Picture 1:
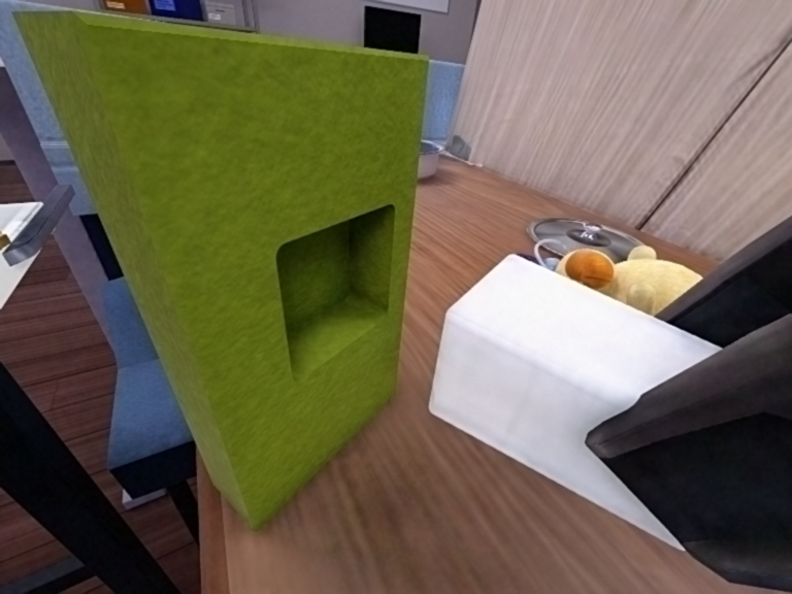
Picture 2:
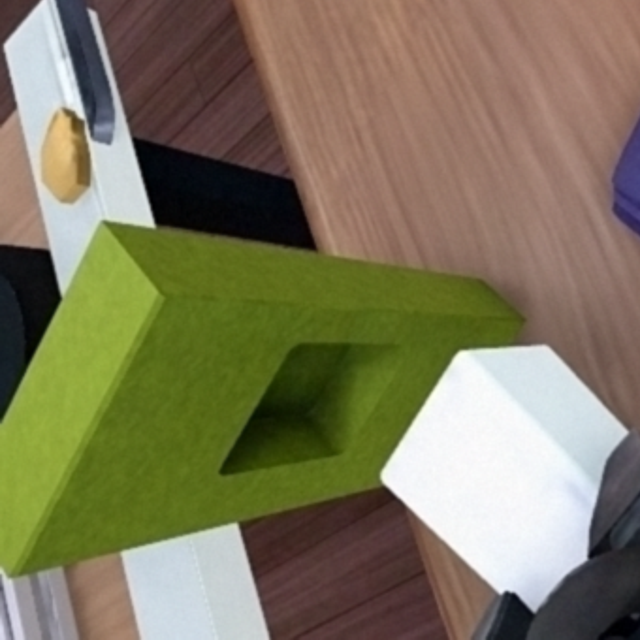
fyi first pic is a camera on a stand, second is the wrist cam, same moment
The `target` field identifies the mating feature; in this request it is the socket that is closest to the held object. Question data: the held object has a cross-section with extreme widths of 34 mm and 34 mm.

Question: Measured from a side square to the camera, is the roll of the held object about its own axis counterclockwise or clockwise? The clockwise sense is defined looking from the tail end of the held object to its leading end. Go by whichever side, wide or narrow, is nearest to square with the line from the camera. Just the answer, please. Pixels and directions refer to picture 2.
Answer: counterclockwise
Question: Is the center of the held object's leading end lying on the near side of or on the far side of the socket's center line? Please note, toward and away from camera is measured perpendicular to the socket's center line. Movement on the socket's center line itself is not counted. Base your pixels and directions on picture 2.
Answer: near side
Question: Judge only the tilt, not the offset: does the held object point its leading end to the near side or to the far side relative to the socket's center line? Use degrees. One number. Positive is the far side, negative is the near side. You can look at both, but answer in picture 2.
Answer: -1.0
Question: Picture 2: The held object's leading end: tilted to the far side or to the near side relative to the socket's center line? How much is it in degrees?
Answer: near side, 1.0°
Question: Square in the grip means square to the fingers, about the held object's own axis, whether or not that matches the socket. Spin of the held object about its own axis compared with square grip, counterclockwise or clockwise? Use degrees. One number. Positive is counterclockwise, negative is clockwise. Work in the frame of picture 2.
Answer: +8.3
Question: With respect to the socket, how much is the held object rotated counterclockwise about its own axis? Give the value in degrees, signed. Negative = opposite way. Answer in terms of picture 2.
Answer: +2.0
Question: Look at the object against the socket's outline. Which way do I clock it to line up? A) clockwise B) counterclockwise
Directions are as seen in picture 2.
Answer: A
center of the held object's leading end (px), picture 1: [468, 330]
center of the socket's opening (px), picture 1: [346, 291]
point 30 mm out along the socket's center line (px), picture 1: [457, 348]
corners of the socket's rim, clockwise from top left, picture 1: [274, 247], [395, 202], [387, 316], [293, 385]
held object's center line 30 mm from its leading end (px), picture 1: [589, 390]
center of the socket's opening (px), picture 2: [322, 405]
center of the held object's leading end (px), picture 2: [466, 404]
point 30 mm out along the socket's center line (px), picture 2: [403, 499]
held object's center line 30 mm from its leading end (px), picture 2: [562, 502]
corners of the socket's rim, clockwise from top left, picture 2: [293, 342], [414, 343], [344, 454], [214, 477]
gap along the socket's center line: 0.0244 m
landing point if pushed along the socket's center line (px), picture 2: [399, 336]
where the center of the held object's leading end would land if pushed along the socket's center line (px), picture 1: [393, 294]
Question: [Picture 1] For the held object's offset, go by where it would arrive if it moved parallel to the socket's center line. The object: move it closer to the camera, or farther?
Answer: Closer
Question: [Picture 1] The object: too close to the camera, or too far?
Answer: Too far
